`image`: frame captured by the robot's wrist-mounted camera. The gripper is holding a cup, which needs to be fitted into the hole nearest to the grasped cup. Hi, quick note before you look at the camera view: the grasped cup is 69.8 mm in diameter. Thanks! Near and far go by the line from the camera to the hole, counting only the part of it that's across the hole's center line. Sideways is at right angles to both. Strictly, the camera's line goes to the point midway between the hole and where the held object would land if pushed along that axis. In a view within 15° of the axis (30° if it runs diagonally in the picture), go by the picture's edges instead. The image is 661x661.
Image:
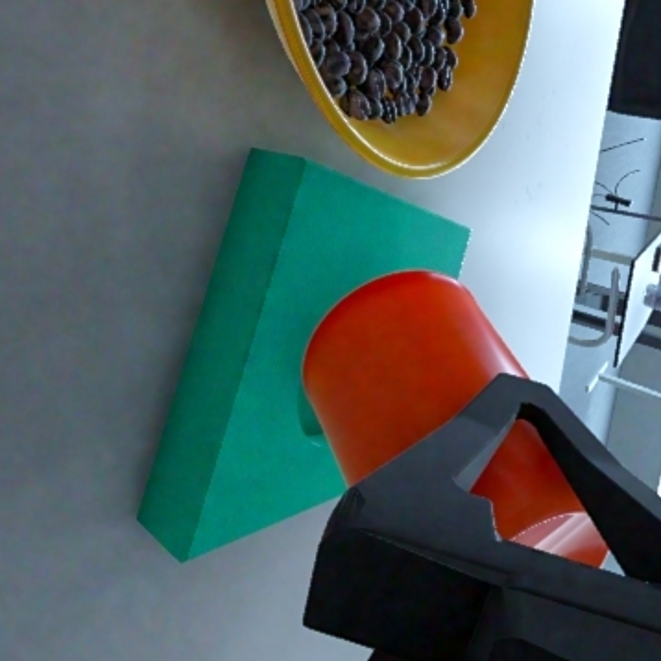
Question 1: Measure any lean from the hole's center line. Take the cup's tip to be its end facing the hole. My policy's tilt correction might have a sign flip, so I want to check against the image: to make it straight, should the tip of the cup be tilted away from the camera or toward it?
The tip should be tilted toward the camera.
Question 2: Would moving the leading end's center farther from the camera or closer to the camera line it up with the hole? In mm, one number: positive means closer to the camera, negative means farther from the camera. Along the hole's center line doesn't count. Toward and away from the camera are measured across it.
-21.3
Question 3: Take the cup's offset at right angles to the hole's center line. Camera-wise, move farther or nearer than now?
Farther
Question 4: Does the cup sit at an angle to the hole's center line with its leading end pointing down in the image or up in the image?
up
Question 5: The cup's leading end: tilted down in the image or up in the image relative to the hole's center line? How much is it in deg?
up, 24.9°
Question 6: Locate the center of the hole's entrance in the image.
(361,364)
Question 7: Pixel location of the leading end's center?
(397,352)
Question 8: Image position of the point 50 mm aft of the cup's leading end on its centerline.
(458,458)
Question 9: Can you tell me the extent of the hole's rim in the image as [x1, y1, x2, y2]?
[297, 284, 410, 447]
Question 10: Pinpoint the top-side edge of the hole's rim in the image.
(395,289)
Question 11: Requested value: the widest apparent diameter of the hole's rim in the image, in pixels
175 px
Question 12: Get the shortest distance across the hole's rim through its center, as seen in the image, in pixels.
93 px
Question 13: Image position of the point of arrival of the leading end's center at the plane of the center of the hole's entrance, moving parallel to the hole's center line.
(344,329)
